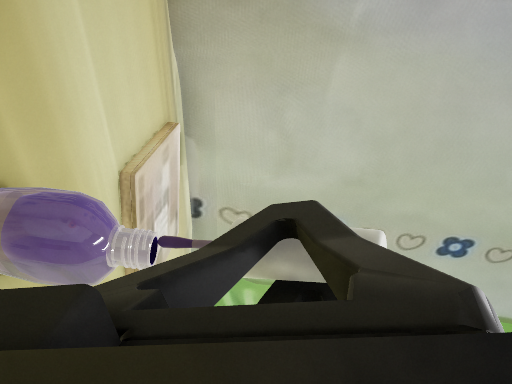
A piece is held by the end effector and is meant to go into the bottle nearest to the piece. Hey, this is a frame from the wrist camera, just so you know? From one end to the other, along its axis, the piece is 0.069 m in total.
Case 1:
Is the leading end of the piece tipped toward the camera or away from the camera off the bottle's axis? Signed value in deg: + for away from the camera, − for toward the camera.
22
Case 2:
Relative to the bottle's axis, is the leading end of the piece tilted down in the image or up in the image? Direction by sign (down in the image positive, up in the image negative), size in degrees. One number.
2
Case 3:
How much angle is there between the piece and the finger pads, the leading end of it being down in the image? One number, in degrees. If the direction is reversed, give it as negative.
-2
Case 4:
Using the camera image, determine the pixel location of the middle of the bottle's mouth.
(154, 250)
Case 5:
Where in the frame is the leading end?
(160, 241)
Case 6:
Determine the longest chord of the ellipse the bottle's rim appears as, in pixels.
28 px
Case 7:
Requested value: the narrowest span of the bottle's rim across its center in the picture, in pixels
7 px
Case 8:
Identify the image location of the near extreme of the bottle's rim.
(150, 250)
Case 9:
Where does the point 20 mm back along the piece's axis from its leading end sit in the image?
(215, 245)
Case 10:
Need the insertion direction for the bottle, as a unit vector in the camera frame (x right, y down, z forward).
[-0.99, -0.12, 0.05]
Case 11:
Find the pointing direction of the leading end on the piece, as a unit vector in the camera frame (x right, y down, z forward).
[-0.91, -0.02, 0.41]
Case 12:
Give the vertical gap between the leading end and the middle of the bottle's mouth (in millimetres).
2.0 mm
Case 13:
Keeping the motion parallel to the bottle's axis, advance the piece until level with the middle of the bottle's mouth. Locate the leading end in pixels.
(154, 240)
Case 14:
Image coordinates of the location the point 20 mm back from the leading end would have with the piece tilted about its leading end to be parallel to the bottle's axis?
(222, 249)
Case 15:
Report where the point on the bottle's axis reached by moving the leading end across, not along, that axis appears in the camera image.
(160, 251)
